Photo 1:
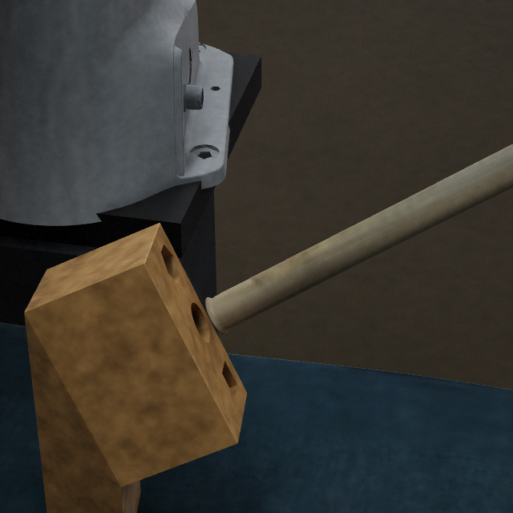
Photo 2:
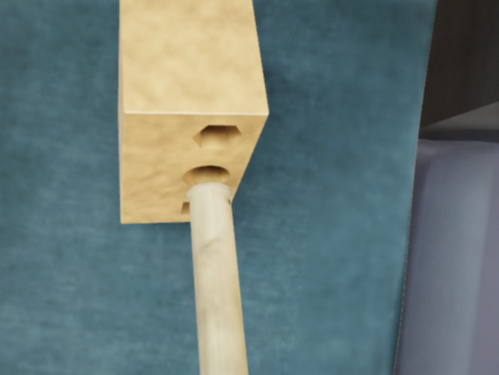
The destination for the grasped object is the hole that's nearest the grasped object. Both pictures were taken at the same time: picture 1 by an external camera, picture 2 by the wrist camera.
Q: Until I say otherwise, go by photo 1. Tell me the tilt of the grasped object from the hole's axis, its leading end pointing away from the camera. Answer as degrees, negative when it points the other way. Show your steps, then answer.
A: Leading end at (216, 315)
50 mm back along its center line: (320, 263)
If it were straight, that would be at (326, 272)
The difference has a component of 1.5 px nearer to the camera
At about 0.46 px/mm, that's 1.5 / 0.46 = 3.3 mm
Its tail end leans asin(3.3 / 50) = 4° that way, so its leading end points further from the camera
Answer: 4
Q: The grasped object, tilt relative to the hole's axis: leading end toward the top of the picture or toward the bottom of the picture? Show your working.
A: Leading end at (216, 315)
50 mm back along its center line: (320, 263)
If it were straight, that would be at (326, 272)
The difference has a component of 10.3 px toward the top of the picture
At about 2.46 px/mm, that's 10.3 / 2.46 = 4.2 mm
Its tail end leans asin(4.2 / 50) = 5° that way, so its leading end points toward the bottom of the picture
Answer: down
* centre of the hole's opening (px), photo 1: (200, 322)
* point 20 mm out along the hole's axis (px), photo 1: (244, 305)
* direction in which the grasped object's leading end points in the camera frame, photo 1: [-0.85, 0.44, 0.28]
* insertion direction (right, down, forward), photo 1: [-0.90, 0.36, 0.22]
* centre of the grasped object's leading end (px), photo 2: (209, 194)
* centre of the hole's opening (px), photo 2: (206, 176)
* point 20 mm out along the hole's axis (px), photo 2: (211, 227)
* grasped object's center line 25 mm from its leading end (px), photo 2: (214, 256)
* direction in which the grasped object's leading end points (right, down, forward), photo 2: [-0.10, -0.85, 0.52]
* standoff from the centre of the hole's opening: 7.1 mm
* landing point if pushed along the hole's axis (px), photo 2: (207, 176)
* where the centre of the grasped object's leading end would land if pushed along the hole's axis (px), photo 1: (200, 322)
